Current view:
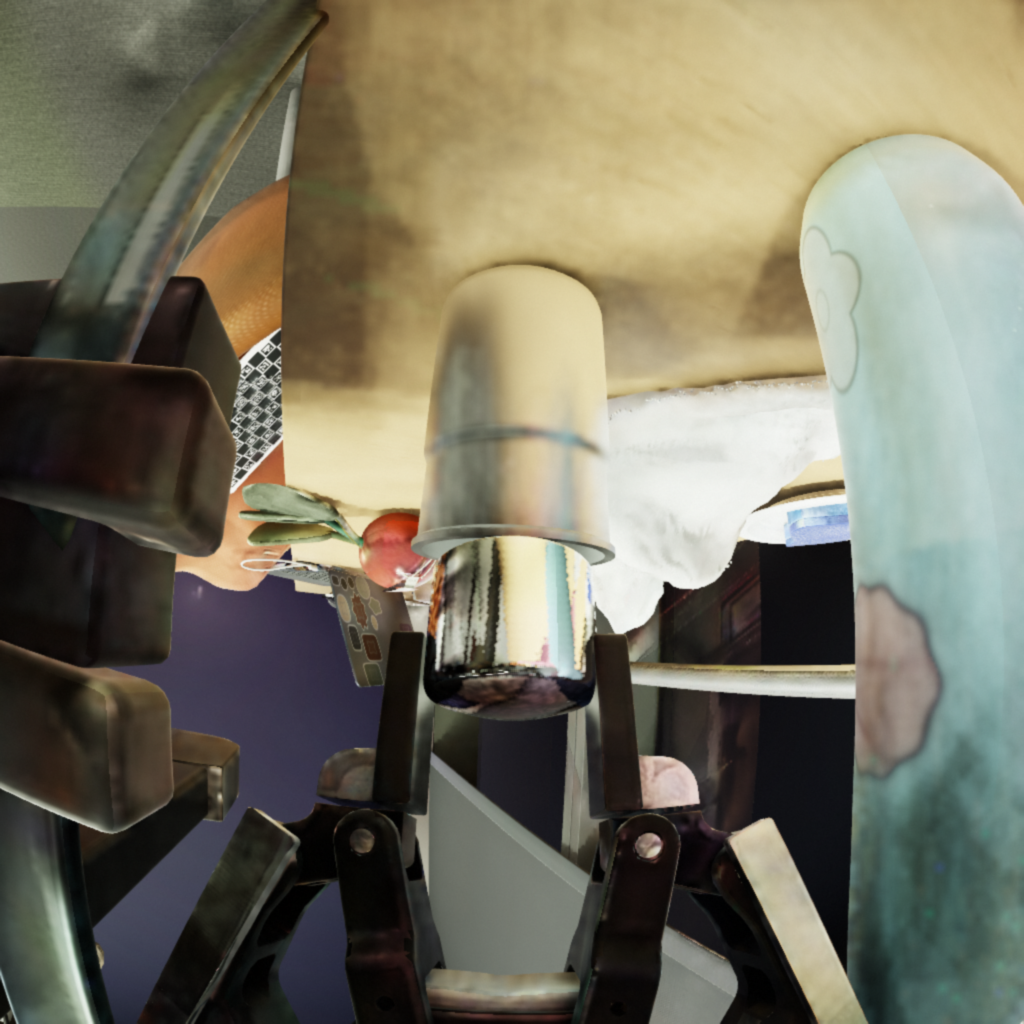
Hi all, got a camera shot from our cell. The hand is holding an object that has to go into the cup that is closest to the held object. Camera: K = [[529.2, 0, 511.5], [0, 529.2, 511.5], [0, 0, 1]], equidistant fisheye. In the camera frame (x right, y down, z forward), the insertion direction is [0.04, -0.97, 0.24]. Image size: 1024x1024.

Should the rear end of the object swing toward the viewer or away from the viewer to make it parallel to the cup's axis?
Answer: away
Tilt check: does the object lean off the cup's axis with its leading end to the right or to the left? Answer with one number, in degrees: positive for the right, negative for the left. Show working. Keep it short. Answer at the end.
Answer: Leading end at [512, 577]
30 mm back along its center line: [509, 700]
If it were straight, that would be at [507, 704]
The difference has a component of 1.3 px to the right
At about 4.52 px/mm, that's 1.3 / 4.52 = 0.3 mm
Its rear end leans asin(0.3 / 30) = 1° that way, so its leading end points to the left
Answer: -1
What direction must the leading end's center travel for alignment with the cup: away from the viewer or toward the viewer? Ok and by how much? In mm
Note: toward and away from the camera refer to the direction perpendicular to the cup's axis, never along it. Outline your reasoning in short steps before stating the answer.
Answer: Leading end at [512, 577], cup at [513, 553]
Gap along the axis ≈ 9.4 mm
Pushed straight in, it lands at [514, 538]
Its miss has a component of 15.8 px toward the viewer
Scale that way ≈ 0.67 px/mm
Offset = 15.8 / 0.67 = 23.6 mm
Answer: 23.6 mm away
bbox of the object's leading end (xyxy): [433, 533, 592, 610]
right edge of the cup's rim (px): [603, 557]
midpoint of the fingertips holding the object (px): [511, 647]
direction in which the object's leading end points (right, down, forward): [0.03, -0.81, 0.59]
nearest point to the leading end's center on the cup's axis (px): [511, 586]
